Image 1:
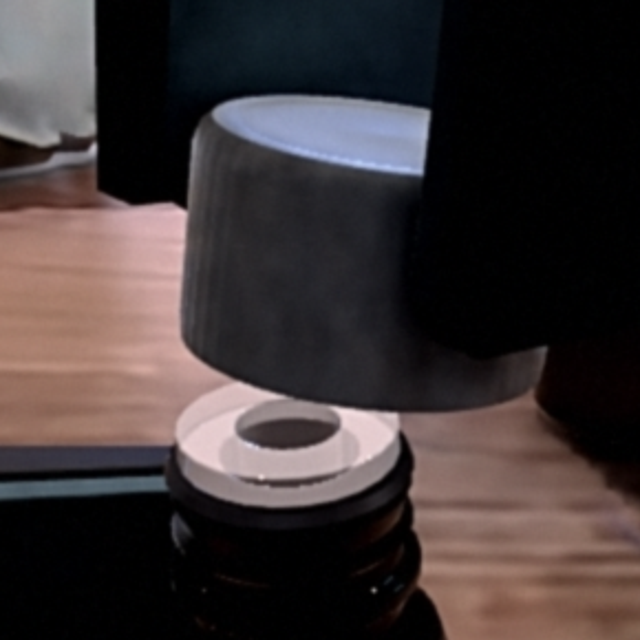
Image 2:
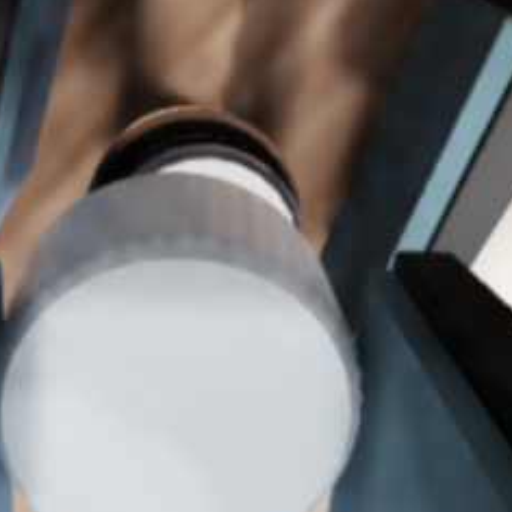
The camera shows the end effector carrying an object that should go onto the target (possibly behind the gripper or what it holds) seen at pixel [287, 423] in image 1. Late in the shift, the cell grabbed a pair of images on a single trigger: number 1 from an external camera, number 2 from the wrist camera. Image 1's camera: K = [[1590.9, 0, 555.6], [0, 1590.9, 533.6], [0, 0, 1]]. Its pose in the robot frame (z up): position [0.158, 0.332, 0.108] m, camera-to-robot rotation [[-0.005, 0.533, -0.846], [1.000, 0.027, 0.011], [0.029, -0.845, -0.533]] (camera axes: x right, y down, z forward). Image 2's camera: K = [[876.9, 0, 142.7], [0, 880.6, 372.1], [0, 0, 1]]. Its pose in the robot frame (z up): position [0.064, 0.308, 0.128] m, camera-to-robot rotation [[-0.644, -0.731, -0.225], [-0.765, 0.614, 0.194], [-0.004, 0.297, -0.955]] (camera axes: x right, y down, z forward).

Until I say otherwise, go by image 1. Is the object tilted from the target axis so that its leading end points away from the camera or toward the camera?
toward

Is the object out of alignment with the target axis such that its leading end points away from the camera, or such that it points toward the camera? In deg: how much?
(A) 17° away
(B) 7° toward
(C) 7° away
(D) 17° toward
B

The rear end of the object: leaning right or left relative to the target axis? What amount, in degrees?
right, 8°

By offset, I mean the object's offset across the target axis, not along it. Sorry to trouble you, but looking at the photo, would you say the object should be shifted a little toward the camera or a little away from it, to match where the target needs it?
toward

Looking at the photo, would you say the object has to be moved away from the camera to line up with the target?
No
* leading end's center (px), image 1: [364, 346]
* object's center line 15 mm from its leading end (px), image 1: [385, 148]
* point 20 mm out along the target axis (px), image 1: [270, 169]
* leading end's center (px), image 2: [171, 328]
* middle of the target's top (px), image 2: [204, 255]
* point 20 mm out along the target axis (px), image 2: [223, 305]
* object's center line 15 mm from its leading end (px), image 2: [174, 417]
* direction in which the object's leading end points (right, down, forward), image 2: [0.01, -0.47, 0.88]
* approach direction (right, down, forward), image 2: [0.00, -0.30, 0.95]
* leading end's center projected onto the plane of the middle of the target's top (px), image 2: [169, 312]
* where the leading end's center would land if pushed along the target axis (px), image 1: [366, 413]
